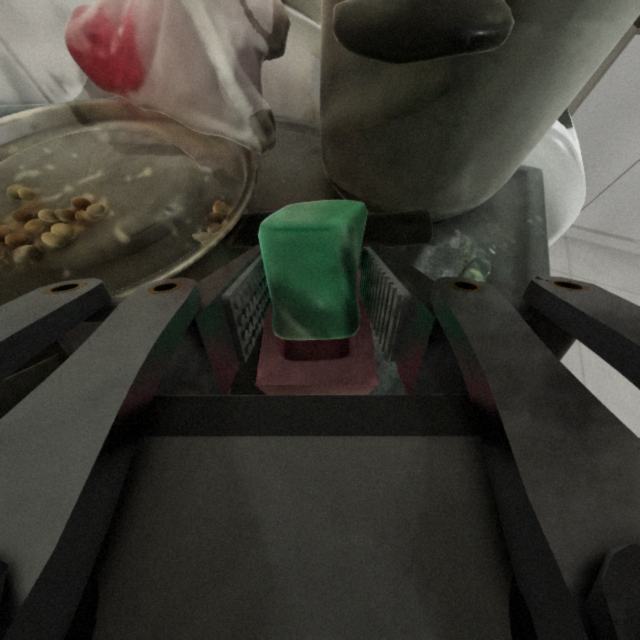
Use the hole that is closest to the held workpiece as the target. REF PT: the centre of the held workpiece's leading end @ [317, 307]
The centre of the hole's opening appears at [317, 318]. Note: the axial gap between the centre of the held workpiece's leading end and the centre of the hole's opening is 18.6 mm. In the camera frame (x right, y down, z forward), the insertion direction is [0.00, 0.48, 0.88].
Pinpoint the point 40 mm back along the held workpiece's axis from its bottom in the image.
[317, 221]

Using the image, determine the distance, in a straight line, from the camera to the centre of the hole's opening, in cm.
12.5 cm

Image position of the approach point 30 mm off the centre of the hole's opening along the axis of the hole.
[316, 286]

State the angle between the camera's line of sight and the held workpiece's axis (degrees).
55°

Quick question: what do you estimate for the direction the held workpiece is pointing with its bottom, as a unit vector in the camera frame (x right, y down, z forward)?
[0.00, 0.79, 0.62]

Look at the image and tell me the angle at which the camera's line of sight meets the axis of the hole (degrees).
29°

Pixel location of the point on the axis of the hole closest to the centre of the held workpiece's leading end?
[316, 300]

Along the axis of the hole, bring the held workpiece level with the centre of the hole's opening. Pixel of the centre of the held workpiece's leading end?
[318, 324]

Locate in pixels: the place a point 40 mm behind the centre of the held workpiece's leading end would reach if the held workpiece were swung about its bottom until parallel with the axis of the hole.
[316, 243]

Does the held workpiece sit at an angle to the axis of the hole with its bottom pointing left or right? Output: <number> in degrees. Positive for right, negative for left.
-1

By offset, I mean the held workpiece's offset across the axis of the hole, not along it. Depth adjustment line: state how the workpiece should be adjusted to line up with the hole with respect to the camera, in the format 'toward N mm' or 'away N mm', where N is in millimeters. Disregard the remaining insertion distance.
away 4.2 mm

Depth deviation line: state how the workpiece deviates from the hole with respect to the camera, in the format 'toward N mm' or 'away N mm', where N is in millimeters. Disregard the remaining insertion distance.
toward 4.2 mm

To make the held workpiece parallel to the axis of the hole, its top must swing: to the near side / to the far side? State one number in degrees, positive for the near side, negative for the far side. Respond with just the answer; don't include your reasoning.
+23
